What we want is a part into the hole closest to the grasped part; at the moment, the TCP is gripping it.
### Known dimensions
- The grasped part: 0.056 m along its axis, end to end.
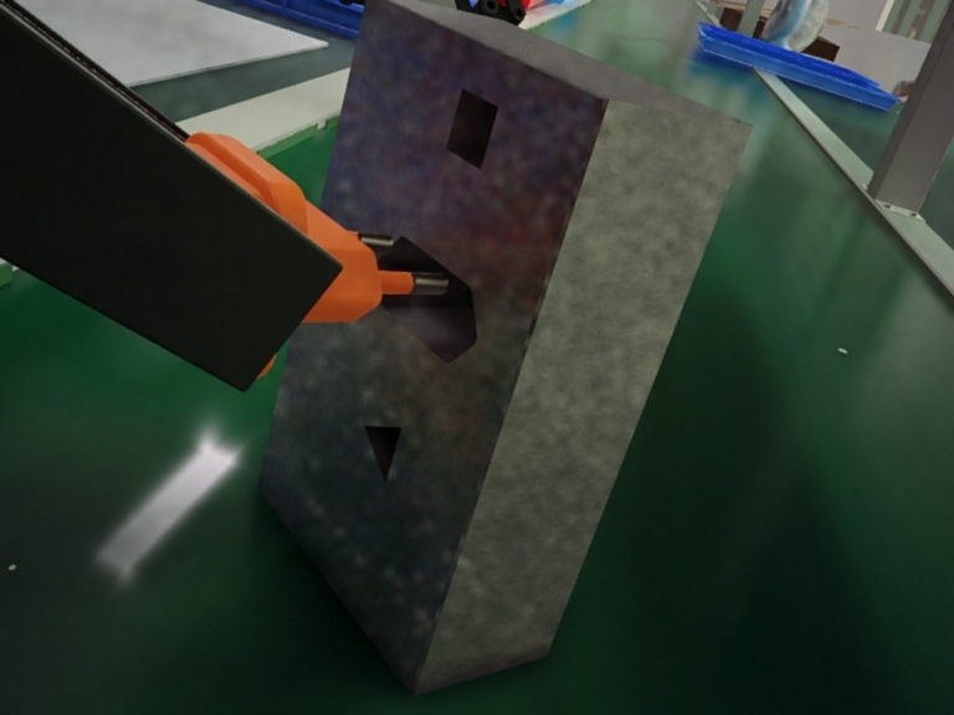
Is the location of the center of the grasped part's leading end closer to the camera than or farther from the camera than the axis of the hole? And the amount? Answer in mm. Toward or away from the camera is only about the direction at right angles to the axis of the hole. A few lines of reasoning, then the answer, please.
Leading end at [416, 263], hole at [424, 298]
Gap along the axis ≈ 1.3 mm
Pushed straight in, it lands at [421, 263]
Its miss has a component of 2.8 px farther from the camera
Scale that way ≈ 3.09 px/mm
Offset = 2.8 / 3.09 = 0.9 mm
=> 0.9 mm farther

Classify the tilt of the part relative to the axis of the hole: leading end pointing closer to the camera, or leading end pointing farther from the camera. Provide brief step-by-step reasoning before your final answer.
If it were straight, the part would be seen about 55° from end-on
It's seen about 50° from end-on
Its back end leans 55 - 50 = 5° closer to the camera, so its leading end points farther from the camera
=> Farther
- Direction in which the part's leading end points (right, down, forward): [0.72, -0.03, 0.69]
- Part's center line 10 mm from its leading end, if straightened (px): [371, 262]
